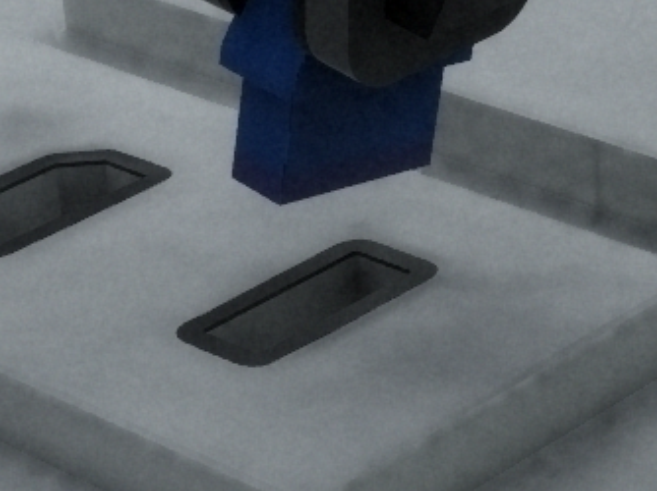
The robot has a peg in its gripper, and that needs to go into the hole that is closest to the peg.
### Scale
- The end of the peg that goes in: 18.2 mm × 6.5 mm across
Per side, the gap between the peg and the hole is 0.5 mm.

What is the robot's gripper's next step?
Tilt the peg's tail end 12.1° left, pivoting on its leading end. Shift the peg 0.003 m left and 0.001 m to the far side. Then slide it straight in.

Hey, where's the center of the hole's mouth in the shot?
[308, 300]

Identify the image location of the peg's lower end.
[331, 170]

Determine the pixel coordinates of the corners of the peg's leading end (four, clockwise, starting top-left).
[229, 177], [381, 137], [431, 164], [279, 206]

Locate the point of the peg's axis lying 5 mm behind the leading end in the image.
[339, 118]

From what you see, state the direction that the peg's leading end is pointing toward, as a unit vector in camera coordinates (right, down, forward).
[-0.14, 0.90, 0.41]

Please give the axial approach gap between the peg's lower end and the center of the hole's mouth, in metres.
0.013 m

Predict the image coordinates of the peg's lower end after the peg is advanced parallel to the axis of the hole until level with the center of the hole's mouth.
[344, 300]
